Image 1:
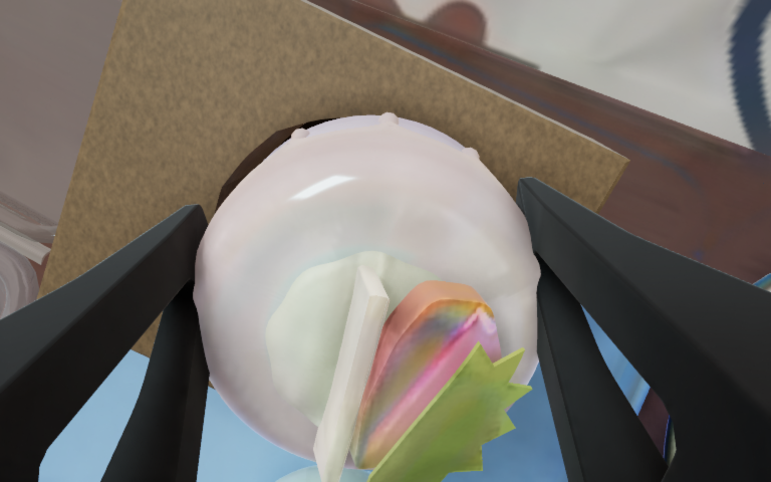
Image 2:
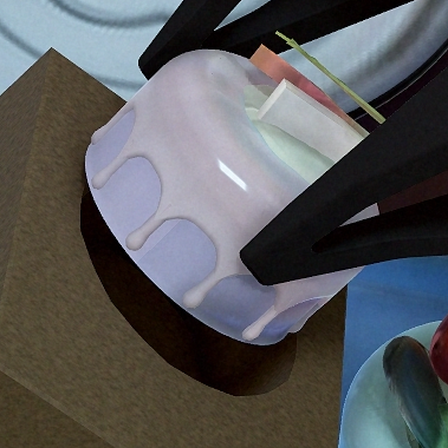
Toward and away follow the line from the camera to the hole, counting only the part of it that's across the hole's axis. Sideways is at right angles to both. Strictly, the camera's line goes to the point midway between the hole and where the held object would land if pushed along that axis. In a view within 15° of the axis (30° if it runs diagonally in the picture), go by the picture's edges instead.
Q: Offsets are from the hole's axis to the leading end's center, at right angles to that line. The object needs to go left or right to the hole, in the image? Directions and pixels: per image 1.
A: Left
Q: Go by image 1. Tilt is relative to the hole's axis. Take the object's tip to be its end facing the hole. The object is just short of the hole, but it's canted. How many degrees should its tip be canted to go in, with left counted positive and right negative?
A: -8.3°
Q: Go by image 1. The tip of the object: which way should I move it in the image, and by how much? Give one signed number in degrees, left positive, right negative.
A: -8.3°
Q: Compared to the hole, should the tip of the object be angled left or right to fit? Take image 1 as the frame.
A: Right.
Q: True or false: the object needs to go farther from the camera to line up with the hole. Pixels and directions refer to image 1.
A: True
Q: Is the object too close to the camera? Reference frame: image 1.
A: Yes.
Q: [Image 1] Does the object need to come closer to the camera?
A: No.
